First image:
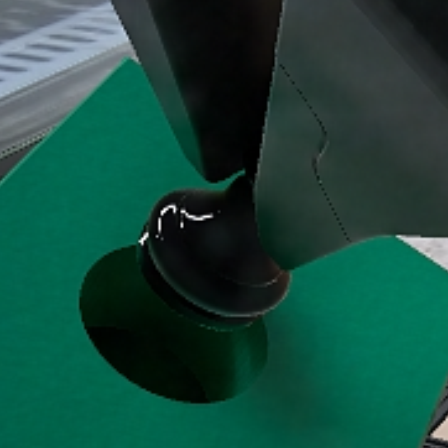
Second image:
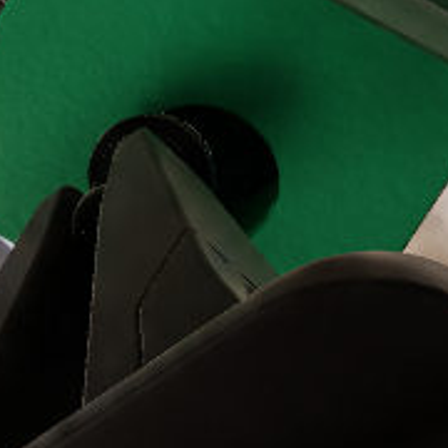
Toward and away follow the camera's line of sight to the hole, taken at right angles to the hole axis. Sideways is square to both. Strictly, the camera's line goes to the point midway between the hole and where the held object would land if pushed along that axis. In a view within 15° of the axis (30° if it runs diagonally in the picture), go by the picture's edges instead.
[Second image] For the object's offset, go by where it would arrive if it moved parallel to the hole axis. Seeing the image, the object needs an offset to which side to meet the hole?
The right
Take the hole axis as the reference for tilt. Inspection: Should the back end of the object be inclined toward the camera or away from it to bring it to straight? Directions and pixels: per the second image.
The back end should be inclined 5.1° away from the camera.
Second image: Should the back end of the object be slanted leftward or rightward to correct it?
It should be slanted rightward.
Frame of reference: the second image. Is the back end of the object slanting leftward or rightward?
It slants leftward.
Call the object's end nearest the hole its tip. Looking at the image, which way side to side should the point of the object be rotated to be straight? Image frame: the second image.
Left
